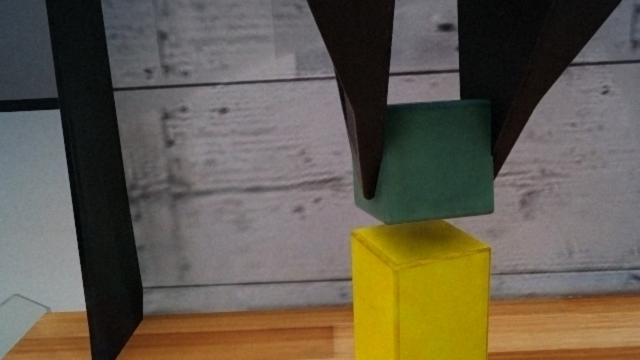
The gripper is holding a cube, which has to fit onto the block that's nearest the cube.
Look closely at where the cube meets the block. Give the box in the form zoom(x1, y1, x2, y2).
zoom(310, 80, 590, 360)
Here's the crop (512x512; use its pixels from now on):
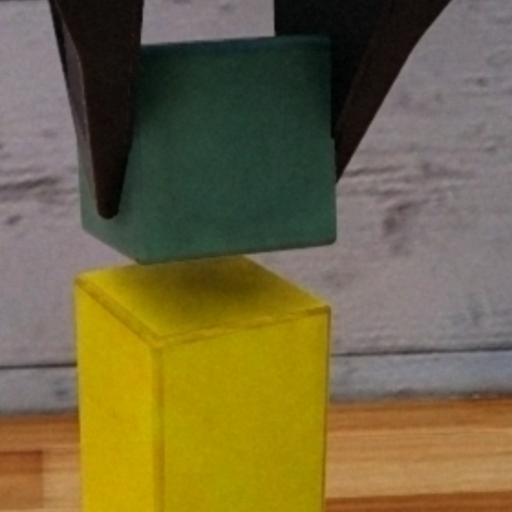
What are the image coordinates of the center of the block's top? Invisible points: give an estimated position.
[196, 287]
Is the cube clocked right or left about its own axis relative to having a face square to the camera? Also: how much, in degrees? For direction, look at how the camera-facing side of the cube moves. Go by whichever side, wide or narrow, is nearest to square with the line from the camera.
Right, 21 degrees
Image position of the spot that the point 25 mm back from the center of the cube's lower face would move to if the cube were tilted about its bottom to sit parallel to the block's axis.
[200, 72]
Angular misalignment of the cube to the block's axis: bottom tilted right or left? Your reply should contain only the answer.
Right
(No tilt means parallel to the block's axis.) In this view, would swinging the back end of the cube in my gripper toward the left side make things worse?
Yes
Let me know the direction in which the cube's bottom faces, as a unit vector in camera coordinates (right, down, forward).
[0.06, 0.99, 0.13]
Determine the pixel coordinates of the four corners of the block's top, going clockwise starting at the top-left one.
[71, 272], [229, 243], [334, 303], [154, 341]
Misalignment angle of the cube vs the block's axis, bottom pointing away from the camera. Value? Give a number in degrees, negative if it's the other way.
-9
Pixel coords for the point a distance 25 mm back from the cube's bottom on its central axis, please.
[194, 70]
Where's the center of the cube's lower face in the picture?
[201, 239]
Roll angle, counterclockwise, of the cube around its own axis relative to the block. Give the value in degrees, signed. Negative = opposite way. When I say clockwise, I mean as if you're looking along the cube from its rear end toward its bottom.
-8
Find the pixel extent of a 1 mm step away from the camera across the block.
2.5
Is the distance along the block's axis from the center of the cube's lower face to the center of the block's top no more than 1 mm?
No
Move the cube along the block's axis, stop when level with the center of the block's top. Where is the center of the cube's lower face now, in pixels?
[201, 287]
